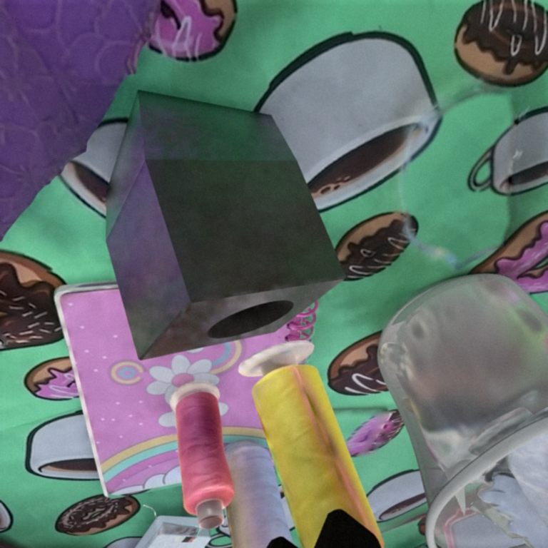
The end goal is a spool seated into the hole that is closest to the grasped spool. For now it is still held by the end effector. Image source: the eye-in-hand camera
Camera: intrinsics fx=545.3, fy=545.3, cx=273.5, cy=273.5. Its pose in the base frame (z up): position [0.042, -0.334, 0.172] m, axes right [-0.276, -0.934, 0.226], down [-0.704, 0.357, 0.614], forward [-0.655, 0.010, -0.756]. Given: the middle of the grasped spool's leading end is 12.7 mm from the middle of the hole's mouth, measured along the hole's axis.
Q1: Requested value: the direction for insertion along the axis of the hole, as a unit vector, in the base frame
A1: [0.52, 0.00, -0.86]

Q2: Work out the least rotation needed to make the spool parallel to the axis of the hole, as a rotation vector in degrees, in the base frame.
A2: [0, -7, 0]

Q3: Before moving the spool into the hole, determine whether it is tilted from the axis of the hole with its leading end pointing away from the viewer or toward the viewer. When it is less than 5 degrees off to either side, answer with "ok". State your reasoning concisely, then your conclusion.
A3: If it were straight, the spool would be seen about 80° from end-on
It's seen about 73° from end-on
Its tail end leans 80 - 73 = 7° toward the viewer, so its leading end points away from the viewer
Answer: Away

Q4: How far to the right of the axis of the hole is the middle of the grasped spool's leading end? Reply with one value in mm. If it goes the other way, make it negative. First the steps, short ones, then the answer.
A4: Leading end at (275, 356), hole at (250, 320)
Gap along the axis ≈ 12.7 mm
Pushed straight in, it lands at (261, 316)
Its miss has a component of 10.9 px to the right
Scale that way ≈ 3.39 px/mm
Offset = 10.9 / 3.39 = 3.2 mm
Answer: +3.2

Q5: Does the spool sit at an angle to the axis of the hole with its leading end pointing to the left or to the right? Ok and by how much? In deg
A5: 0 degrees

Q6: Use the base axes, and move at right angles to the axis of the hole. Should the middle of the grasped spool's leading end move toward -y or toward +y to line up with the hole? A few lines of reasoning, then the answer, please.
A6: Move to the right ≈ -3.2 mm, along [-0.06, -1.00, -0.04]
Move away from the viewer ≈ -0.3 mm, along [-0.85, 0.07, -0.52]
y: -3.2 × -1.0 + -0.3 × 0.07 = 3.2 mm
Answer: +y

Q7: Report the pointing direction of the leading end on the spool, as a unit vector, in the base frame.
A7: [0.40, 0.00, -0.92]
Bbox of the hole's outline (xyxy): [207, 300, 293, 338]
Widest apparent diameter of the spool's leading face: 79 px
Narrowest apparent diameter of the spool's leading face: 24 px
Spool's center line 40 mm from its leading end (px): (325, 498)
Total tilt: 7 degrees
